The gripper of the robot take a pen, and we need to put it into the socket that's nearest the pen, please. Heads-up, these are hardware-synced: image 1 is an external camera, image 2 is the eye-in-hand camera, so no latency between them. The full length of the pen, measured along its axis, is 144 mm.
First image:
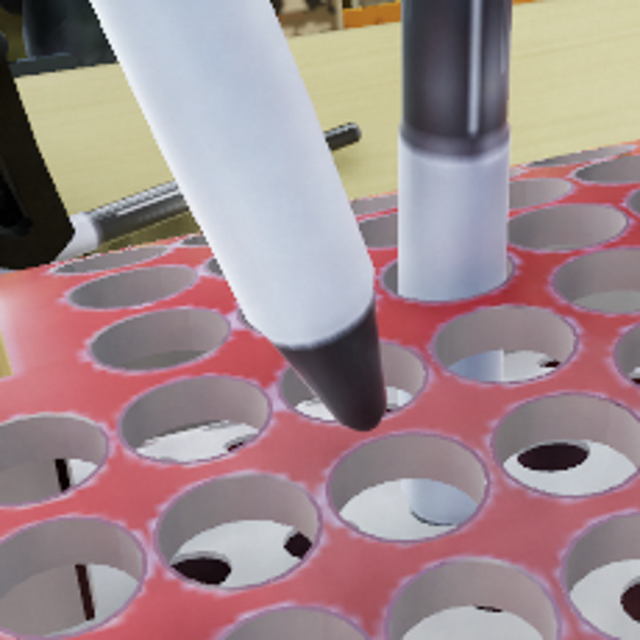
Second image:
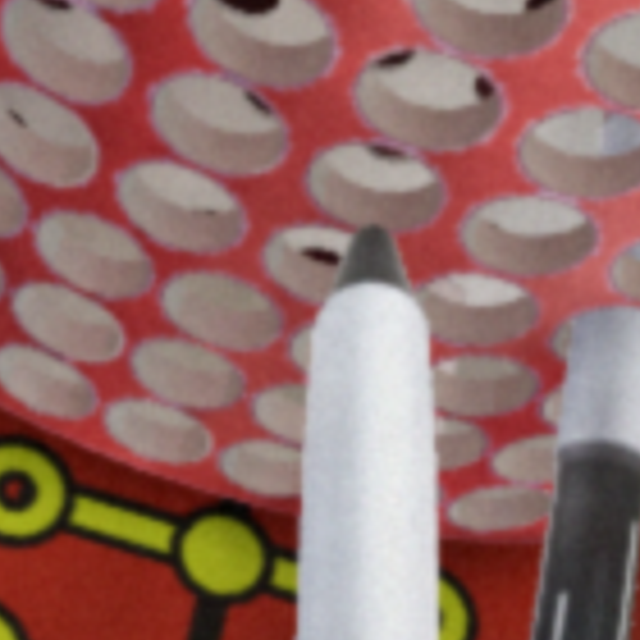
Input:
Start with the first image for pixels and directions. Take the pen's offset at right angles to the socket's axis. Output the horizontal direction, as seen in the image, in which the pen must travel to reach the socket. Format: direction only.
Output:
right
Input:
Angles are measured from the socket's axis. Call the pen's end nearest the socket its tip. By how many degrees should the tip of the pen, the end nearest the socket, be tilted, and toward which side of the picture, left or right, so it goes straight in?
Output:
16° to the left
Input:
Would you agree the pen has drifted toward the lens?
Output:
Yes
